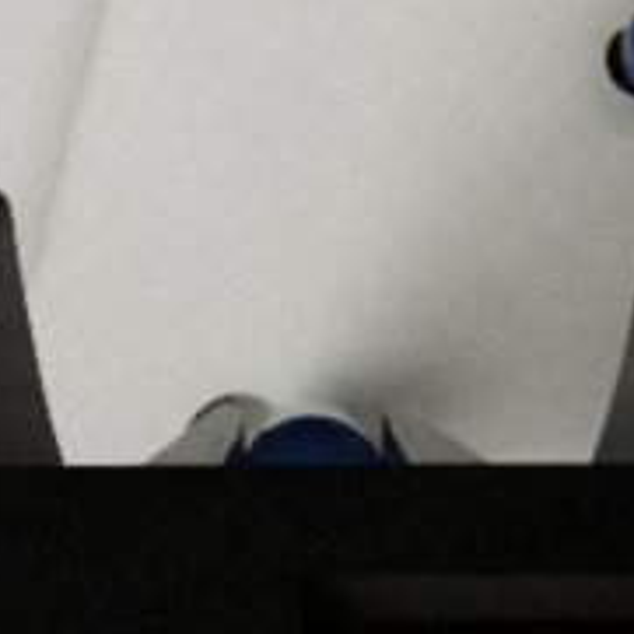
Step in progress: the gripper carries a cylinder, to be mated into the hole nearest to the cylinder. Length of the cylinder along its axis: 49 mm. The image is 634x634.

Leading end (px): (314, 478)
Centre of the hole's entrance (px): (239, 473)
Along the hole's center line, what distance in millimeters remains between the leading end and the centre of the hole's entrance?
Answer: Unclear when looking along the axis: about 0 to 10 mm. A look from the side would settle it.
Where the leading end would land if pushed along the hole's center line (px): (314, 474)
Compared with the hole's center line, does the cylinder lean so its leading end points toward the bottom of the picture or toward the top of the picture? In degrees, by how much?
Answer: Can't tell exactly from this view: probably between 22° up and 19° down. I'd look again from closer, or from another side.
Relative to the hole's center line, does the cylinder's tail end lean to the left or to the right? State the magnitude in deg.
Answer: Hard to tell from this view: probably between 36° left and 5° right. I'd look again from closer, or from another side.
